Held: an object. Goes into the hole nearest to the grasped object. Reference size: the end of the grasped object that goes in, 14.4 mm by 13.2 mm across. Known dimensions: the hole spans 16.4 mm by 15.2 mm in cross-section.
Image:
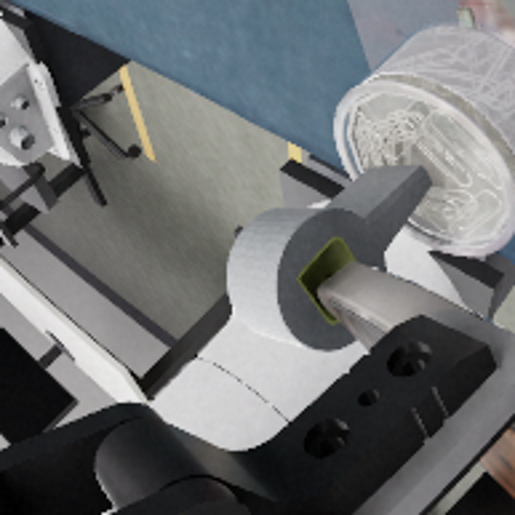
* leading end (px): (336, 279)
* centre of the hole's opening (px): (335, 281)
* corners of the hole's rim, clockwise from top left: (337, 235), (368, 284), (332, 325), (298, 277)
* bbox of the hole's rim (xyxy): [298, 235, 368, 325]
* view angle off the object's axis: 38 degrees
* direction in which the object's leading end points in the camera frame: [-0.43, -0.29, 0.86]
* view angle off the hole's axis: 40 degrees
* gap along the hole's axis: 0.34 cm
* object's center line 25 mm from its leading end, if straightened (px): (410, 290)
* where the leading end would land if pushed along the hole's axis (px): (327, 278)
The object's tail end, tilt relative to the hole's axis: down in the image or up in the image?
down
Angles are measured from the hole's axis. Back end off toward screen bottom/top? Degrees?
Toward screen bottom, 18°
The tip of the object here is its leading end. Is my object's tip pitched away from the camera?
Yes.
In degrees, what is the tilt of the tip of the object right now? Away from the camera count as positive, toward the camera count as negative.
+5°
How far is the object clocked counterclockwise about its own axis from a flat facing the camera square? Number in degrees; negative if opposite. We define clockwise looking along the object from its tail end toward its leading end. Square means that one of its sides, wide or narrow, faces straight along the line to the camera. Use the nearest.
-18
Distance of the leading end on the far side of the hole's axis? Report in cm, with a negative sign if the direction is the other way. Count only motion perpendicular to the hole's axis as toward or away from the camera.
-0.24
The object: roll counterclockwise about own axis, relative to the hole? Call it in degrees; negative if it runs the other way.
0
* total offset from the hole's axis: 0.24 cm
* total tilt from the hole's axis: 19 degrees
